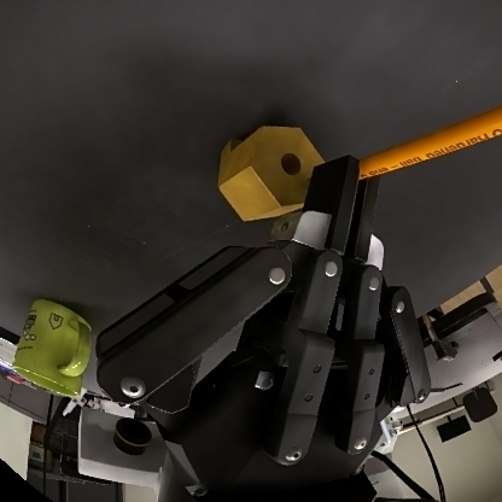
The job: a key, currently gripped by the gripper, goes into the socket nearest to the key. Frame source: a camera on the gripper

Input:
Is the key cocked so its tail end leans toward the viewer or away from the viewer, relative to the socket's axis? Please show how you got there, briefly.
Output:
Leading end at (308, 185)
50 mm back along its center line: (395, 157)
If it were straight, that would be at (394, 145)
The difference has a component of 4.8 px toward the viewer
At about 1.51 px/mm, that's 4.8 / 1.51 = 3.2 mm
Its tail end leans asin(3.2 / 50) = 4° that way, so its leading end points away from the viewer
=> Toward
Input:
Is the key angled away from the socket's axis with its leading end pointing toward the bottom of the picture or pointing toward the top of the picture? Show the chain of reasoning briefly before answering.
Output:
Leading end at (308, 185)
50 mm back along its center line: (395, 157)
If it were straight, that would be at (394, 145)
The difference has a component of 10.5 px toward the bottom of the picture
At about 2.84 px/mm, that's 10.5 / 2.84 = 3.7 mm
Its tail end leans asin(3.7 / 50) = 4° that way, so its leading end points toward the top of the picture
=> Up
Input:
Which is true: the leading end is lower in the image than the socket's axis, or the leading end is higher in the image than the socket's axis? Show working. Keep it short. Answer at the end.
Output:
Leading end at (308, 185), socket at (291, 164)
Gap along the axis ≈ 2.0 mm
Pushed straight in, it lands at (305, 186)
Its miss has a component of 26.6 px toward the bottom of the picture
Scale that way ≈ 2.17 px/mm
Offset = 26.6 / 2.17 = 12.3 mm
=> Lower
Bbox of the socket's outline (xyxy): [281, 152, 300, 175]
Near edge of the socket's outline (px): (282, 168)
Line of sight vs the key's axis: 38 degrees
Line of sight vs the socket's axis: 41 degrees
